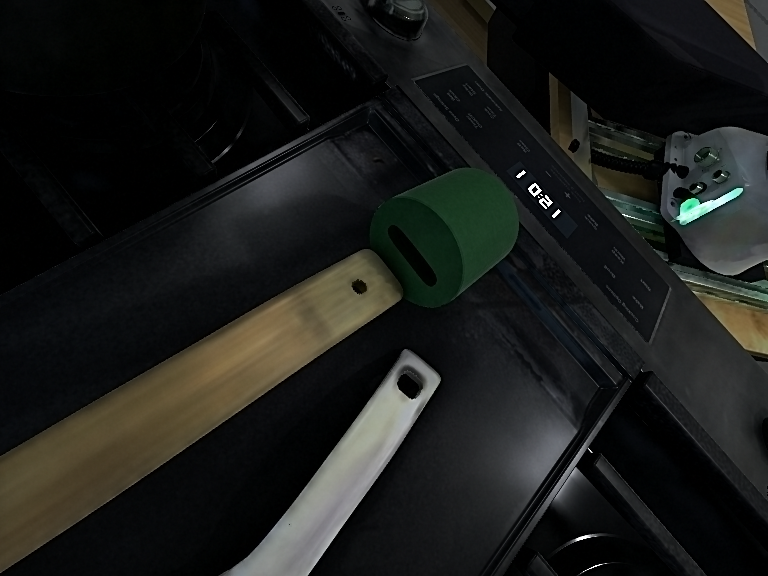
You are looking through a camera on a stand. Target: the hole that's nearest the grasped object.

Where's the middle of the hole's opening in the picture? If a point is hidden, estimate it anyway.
[412, 255]
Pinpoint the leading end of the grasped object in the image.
[386, 271]
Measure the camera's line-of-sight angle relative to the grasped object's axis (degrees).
50
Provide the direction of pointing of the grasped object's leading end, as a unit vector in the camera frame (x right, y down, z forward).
[0.65, -0.44, 0.63]
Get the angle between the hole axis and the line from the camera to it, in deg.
47
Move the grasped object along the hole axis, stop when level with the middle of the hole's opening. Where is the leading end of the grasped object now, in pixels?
[388, 269]
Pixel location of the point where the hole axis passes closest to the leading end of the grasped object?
[409, 257]
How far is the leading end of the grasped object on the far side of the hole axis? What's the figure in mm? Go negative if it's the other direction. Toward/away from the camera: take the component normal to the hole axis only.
17
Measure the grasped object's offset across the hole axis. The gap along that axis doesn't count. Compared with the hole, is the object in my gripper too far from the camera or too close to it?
It's too far from the camera.
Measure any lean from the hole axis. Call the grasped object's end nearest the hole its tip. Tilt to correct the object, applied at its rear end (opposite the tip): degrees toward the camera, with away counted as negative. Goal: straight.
-2°
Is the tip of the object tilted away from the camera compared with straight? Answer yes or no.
yes
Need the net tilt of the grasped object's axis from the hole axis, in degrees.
2
